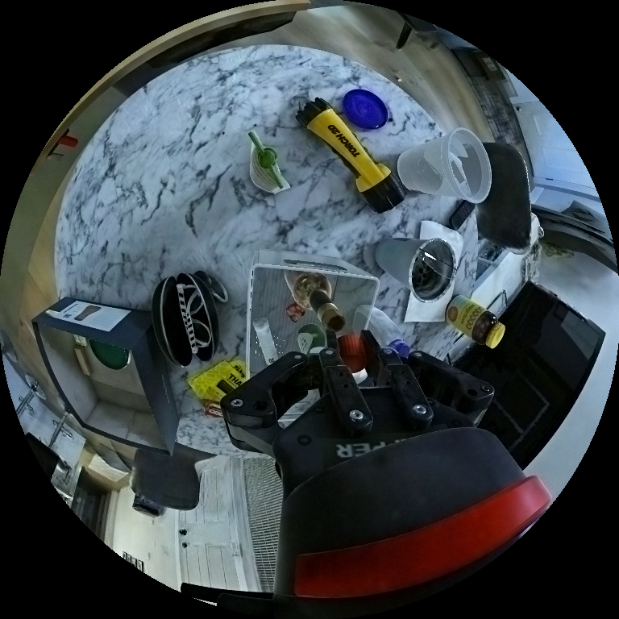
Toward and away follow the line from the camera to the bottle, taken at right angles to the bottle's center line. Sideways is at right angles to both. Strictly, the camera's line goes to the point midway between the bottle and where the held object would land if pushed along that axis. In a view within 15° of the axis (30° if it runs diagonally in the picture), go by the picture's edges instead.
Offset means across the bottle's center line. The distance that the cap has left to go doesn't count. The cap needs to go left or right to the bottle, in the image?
Right

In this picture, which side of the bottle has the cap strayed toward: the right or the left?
It has strayed toward the left.

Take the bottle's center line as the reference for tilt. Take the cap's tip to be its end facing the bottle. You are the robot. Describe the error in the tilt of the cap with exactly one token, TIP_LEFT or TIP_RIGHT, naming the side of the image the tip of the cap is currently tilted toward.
TIP_RIGHT
